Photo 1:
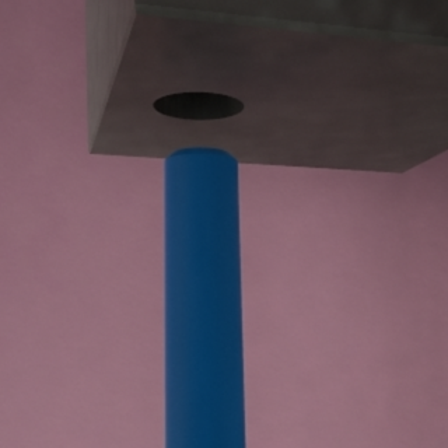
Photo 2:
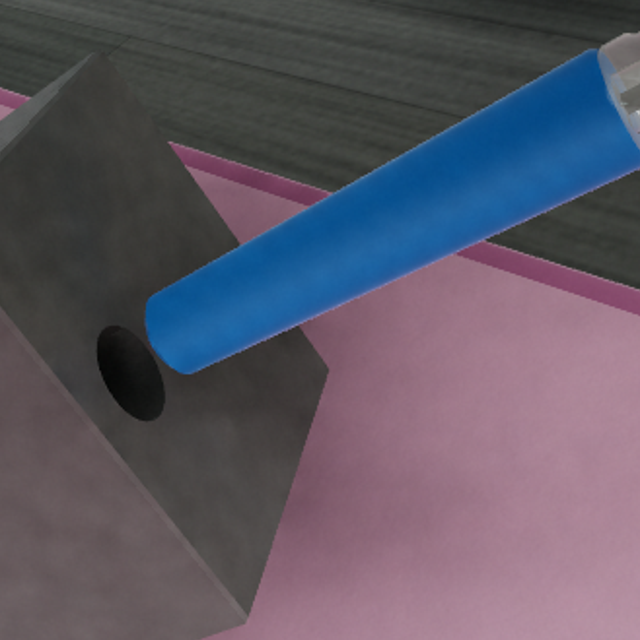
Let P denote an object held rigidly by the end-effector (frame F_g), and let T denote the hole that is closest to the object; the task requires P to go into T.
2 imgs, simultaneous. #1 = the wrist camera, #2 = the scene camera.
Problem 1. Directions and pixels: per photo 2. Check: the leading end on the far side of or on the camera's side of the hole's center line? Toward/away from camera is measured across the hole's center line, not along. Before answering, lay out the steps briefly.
Photo 2: leading end at (166, 337), hole at (131, 373)
Photo 1: leading end at (200, 154), hole at (198, 106)
Let g be the gap along the axis, d the offset away from photo 2's camera, and s the offset downward in photo 2
s ≈ -1.4 mm
In photo 2 it looks 4.2 mm out along the axis: 0.85 g + 0.52 d = 4.2
In photo 1 it looks 0.2 mm across the axis (right is positive): 0.86 d - 0.51 s = 0.2
Solving: g = 5.3 mm, d = -0.6 mm
Answer: Camera's side
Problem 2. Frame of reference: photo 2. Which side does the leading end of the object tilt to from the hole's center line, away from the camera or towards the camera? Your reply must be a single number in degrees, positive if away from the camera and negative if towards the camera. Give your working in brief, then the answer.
If it were straight, the object would be seen about 61° from end-on
It's seen about 62° from end-on
Its rear end leans 62 - 61 = 1° away from the camera, so its leading end points towards the camera
Answer: -1
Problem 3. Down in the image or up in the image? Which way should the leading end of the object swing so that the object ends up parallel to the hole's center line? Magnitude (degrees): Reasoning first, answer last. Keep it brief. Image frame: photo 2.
Leading end at (166, 337)
30 mm back along its center line: (479, 178)
If it were straight, that would be at (475, 173)
The difference has a component of 5.9 px down in the image
At about 13.26 px/mm, that's 5.9 / 13.26 = 0.4 mm
Its rear end leans asin(0.4 / 30) = 1° that way, so its leading end points up in the image
Answer: 1 deg down
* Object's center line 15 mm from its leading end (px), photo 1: (203, 298)
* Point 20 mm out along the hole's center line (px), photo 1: (200, 297)
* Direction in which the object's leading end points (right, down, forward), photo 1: [-0.01, -0.99, -0.11]
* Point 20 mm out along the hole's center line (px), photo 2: (315, 277)
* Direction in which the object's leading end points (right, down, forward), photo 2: [-0.74, 0.35, 0.57]
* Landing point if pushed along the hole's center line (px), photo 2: (121, 361)
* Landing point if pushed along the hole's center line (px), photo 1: (200, 102)
